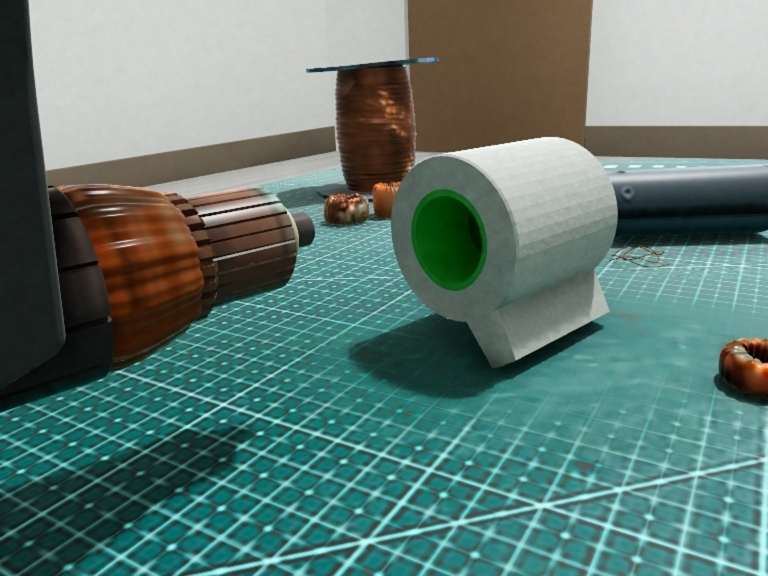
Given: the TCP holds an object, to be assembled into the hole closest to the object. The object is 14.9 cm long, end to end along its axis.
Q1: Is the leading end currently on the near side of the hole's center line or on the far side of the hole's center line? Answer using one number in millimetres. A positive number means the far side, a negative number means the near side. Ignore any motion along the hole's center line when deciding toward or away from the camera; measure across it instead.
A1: 0.4

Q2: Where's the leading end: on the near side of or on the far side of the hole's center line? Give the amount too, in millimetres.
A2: 0.4 mm to the far side

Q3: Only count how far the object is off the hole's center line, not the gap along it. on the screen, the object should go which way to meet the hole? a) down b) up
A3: a

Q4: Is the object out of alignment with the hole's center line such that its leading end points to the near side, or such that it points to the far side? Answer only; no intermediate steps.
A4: Far side
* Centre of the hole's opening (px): (447, 241)
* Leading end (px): (305, 228)
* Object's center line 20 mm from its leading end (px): (212, 250)
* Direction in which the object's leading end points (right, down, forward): [0.72, -0.25, 0.64]
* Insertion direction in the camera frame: [0.74, -0.25, 0.62]
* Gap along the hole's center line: 36.4 mm
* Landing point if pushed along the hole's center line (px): (435, 198)
